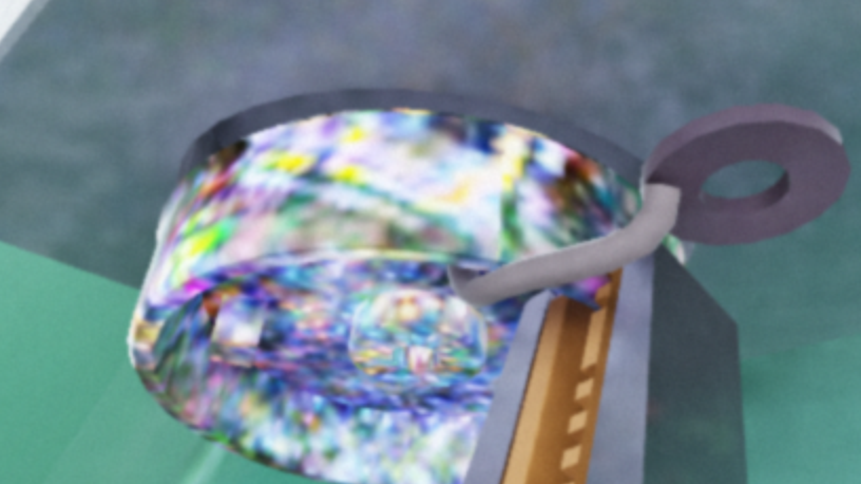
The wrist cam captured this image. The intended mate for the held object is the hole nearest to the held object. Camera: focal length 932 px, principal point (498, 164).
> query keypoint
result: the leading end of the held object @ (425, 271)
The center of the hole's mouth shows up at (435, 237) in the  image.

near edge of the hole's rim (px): (456, 93)
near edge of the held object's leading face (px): (447, 103)
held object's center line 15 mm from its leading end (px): (415, 364)
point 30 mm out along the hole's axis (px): (408, 437)
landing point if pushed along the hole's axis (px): (431, 232)
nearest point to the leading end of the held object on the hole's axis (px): (430, 276)
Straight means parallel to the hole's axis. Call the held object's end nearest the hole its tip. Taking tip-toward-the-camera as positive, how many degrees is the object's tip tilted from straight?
-8.6 degrees
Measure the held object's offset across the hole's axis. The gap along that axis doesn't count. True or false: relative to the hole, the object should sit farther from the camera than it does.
True
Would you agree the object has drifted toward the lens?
Yes
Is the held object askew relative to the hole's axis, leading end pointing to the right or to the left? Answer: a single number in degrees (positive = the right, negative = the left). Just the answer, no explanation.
-1.3
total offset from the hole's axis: 2 mm
